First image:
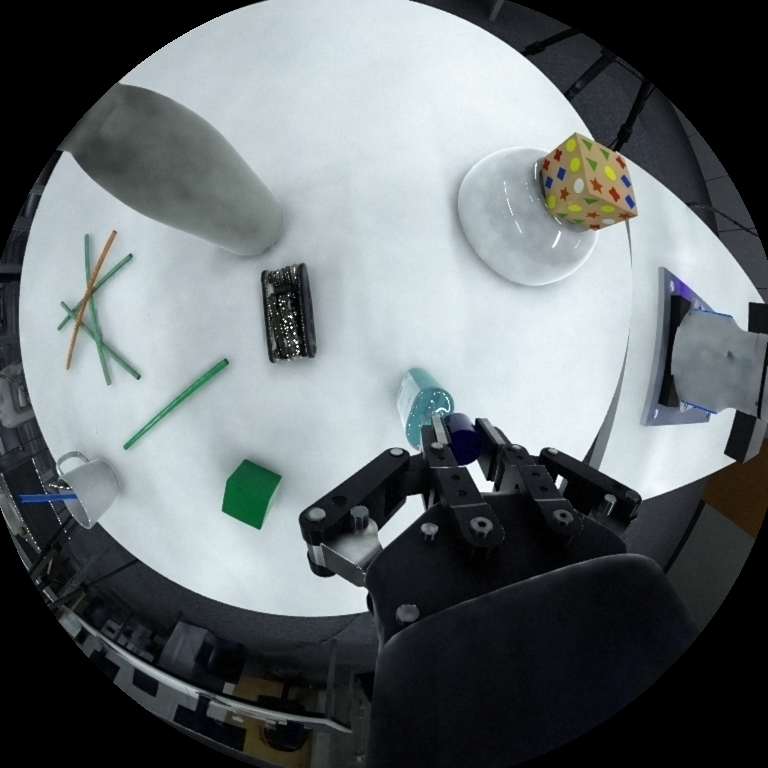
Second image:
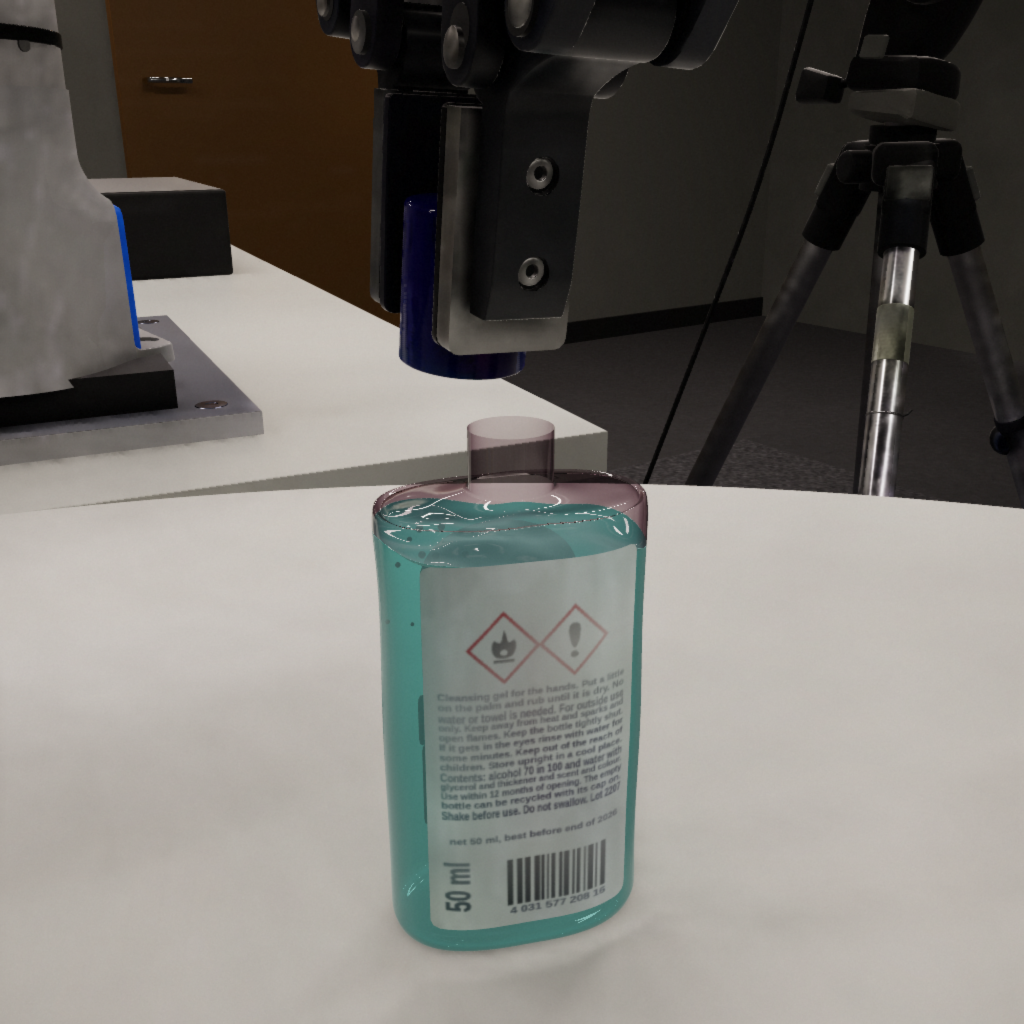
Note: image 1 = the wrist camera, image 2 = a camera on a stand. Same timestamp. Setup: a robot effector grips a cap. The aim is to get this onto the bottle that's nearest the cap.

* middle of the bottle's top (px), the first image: (431, 422)
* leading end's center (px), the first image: (455, 428)
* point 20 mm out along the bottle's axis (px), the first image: (437, 433)
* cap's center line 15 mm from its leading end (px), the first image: (459, 439)
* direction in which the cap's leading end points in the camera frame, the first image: [0.09, -0.27, 0.96]
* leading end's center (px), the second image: (461, 360)
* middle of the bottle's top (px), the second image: (512, 485)
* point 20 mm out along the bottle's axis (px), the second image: (511, 372)
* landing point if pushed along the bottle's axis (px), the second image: (464, 470)
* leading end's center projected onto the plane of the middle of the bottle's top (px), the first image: (448, 417)
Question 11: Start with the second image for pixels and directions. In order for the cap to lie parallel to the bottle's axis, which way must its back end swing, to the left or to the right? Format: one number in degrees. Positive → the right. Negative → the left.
-6
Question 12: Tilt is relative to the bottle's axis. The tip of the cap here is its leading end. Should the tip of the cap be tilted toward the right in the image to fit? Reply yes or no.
yes
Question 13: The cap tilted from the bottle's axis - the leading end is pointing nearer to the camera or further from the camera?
further
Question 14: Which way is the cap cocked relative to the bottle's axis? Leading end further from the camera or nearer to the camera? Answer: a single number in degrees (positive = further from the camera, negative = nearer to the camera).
+5
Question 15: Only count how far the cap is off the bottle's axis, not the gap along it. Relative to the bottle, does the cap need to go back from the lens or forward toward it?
Forward toward the lens, 9.1 mm.
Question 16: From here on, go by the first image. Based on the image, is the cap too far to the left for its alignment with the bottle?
No
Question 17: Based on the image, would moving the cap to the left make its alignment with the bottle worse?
No
